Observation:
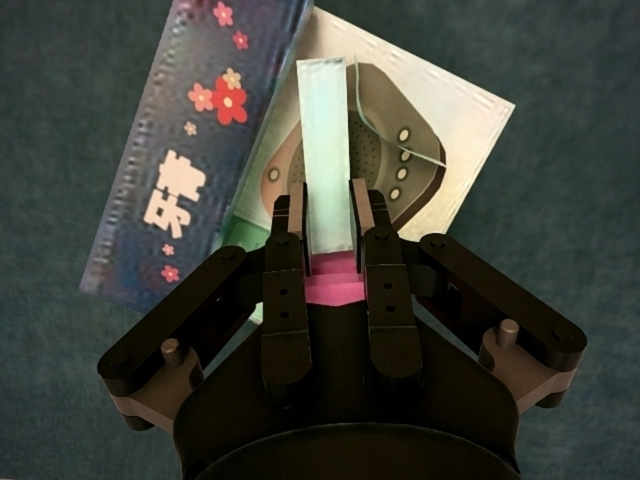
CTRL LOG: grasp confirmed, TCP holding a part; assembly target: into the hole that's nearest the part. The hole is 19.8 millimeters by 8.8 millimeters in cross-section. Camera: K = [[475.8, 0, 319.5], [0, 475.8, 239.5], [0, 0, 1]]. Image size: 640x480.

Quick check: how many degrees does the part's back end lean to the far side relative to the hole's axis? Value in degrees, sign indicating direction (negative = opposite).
-6
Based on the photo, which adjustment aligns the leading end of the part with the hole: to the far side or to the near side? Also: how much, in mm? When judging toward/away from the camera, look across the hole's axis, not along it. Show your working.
Leading end at (331, 250), hole at (334, 270)
Gap along the axis ≈ 6.9 mm
Pushed straight in, it lands at (332, 264)
Its miss has a component of 5.4 px to the far side
Scale that way ≈ 0.75 px/mm
Offset = 5.4 / 0.75 = 7.2 mm
So: 7.2 mm to the near side
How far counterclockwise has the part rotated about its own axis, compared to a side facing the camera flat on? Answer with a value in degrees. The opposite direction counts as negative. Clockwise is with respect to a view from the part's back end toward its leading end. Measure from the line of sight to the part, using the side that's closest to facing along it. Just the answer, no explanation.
2
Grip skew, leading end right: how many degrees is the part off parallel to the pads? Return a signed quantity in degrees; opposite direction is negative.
1
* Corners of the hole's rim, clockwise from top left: (311, 268), (356, 265), (358, 272), (312, 275)
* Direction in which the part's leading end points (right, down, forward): [0.07, 0.93, 0.37]
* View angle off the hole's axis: 70°
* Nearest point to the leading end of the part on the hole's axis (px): (333, 255)
